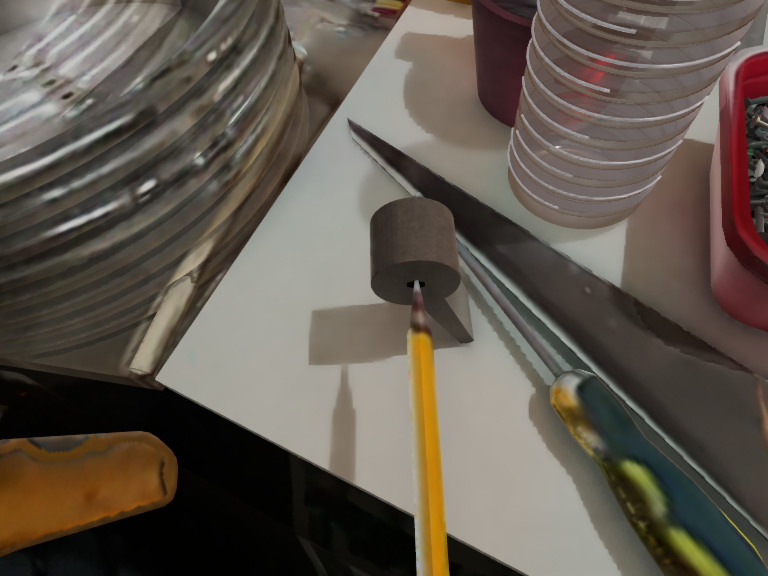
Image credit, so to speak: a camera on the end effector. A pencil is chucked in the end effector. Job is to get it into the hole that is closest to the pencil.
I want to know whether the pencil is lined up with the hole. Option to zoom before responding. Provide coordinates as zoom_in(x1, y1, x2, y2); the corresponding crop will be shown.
zoom_in(370, 240, 490, 360)
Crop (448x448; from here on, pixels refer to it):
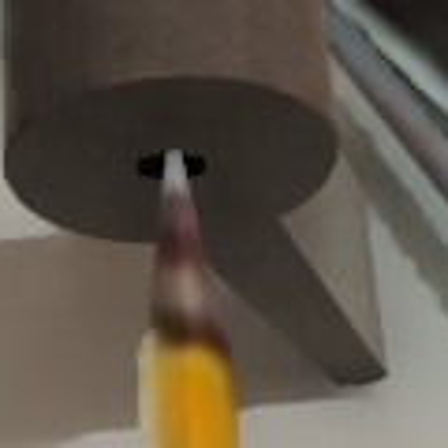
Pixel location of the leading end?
x=173, y=153
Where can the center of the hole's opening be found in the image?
x=171, y=166
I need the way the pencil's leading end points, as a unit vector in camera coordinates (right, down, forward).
[-0.02, -0.87, 0.50]
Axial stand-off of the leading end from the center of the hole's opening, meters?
0.002 m
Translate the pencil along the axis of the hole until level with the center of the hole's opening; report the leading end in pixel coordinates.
x=172, y=140
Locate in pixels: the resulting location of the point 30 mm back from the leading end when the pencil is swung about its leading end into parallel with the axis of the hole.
x=191, y=398
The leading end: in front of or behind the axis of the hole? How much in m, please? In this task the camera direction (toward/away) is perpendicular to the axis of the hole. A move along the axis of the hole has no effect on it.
In front, 0.006 m
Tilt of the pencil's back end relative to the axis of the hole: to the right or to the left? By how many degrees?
Left, 1°
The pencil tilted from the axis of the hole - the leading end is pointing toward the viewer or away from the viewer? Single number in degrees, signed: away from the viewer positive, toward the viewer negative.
0
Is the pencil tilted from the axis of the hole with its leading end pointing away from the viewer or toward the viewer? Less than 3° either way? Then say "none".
none
